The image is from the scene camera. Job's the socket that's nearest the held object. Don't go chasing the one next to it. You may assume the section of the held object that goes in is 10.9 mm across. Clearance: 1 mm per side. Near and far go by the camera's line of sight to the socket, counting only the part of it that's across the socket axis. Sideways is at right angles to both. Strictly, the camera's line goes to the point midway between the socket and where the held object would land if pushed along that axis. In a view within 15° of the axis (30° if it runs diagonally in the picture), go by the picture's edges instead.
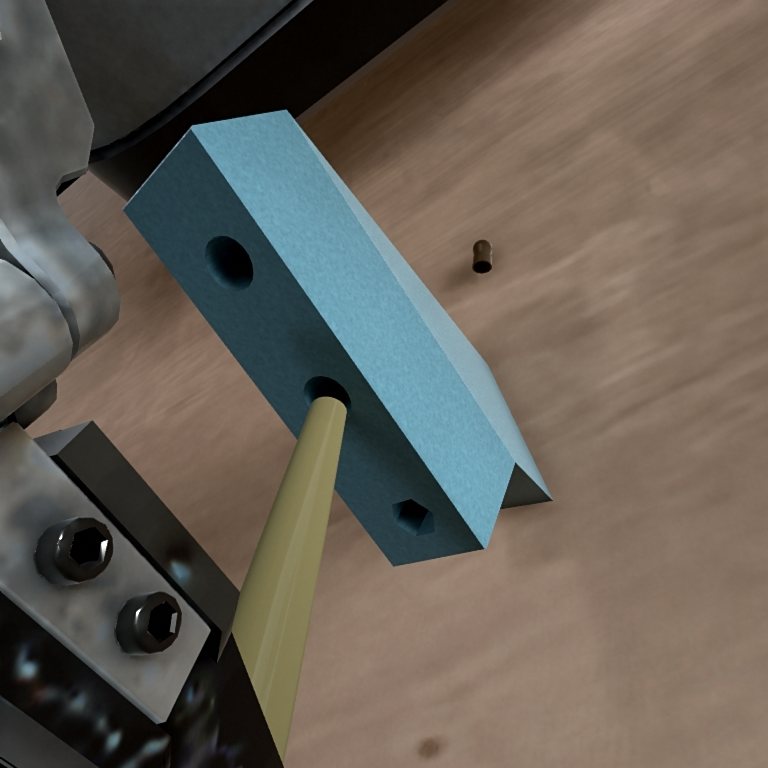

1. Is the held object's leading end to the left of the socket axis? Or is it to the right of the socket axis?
Right

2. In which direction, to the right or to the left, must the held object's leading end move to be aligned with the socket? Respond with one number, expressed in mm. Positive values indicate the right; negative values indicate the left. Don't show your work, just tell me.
-1.9

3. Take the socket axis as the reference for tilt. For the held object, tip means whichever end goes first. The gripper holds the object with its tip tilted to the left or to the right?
The tip is tilted to the left.

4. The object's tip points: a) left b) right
a
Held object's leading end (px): (328, 409)
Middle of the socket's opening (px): (327, 399)
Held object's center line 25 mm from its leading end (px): (304, 497)
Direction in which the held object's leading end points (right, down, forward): [0.12, -0.68, 0.72]
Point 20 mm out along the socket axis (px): (282, 448)
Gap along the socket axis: 1.6 mm
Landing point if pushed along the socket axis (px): (332, 406)
